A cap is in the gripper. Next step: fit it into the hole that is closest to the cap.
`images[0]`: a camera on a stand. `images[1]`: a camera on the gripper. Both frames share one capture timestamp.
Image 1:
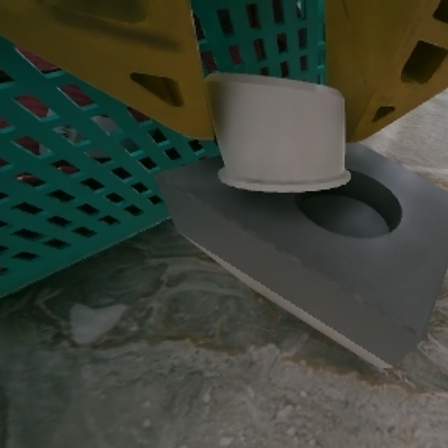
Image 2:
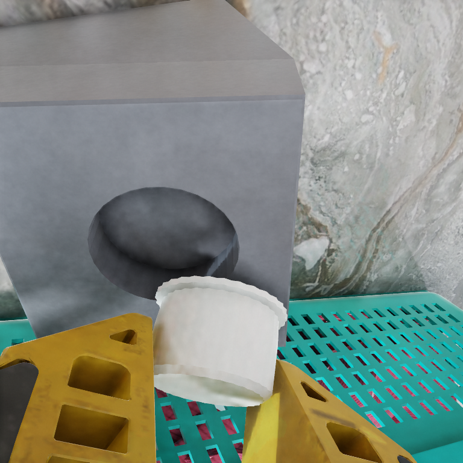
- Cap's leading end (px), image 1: [290, 175]
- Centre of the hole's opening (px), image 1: [351, 198]
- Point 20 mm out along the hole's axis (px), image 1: [366, 140]
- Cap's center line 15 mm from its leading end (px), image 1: [283, 113]
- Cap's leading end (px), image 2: [221, 306]
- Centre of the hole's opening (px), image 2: [164, 249]
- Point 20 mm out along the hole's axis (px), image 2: [154, 312]
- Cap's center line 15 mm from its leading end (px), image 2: [210, 365]
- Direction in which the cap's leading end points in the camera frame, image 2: [0.16, -0.85, 0.51]
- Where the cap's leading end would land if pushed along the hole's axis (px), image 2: [221, 287]
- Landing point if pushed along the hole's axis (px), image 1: [289, 194]
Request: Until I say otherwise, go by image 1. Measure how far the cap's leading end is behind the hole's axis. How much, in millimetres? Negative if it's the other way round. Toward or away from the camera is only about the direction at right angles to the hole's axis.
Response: -4.8
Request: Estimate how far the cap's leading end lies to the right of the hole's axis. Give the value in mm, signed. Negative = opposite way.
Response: -18.3
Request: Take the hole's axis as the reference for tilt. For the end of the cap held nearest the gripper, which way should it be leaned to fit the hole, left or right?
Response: right
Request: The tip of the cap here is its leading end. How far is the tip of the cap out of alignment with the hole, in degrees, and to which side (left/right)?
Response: 11 degrees, right
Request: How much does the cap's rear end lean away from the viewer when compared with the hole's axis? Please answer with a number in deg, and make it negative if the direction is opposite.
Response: 19
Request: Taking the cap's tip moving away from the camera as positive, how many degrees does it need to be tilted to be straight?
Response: 19°
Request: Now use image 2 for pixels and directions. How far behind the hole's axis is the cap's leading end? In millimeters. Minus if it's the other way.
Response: 11.6
